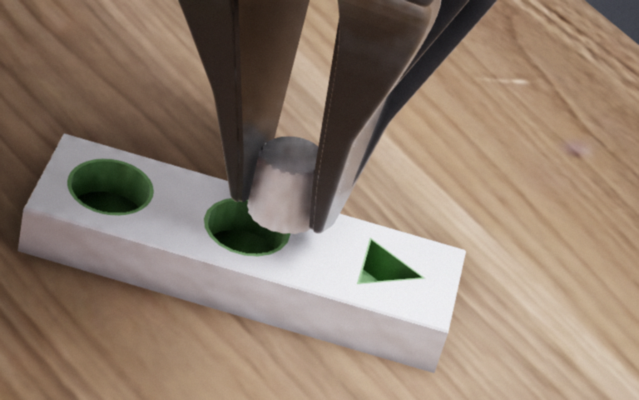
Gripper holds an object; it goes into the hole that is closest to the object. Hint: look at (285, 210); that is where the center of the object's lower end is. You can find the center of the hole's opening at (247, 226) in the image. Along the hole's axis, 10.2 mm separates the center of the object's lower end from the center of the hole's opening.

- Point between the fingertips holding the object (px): (284, 214)
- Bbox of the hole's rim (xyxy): [207, 200, 286, 253]
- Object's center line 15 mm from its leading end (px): (292, 157)
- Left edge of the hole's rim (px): (208, 216)
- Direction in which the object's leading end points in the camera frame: [-0.13, 0.79, 0.60]
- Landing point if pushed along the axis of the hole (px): (277, 242)
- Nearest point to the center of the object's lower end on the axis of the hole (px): (254, 193)

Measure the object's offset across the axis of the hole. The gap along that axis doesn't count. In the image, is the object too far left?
No

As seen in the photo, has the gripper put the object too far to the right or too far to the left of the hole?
It has put it too far to the right.

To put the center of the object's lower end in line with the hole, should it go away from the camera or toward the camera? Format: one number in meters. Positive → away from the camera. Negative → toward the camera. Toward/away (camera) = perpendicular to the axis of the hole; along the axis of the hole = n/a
+0.0031

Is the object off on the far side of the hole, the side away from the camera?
No

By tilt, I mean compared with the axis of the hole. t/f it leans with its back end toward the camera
false

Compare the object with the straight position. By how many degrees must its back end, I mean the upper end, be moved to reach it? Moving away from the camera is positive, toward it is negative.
-2.1°

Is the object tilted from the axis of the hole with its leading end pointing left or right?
Right

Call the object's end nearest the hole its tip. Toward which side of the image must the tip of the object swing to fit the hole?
Left
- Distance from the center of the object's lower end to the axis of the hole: 0.0083 m
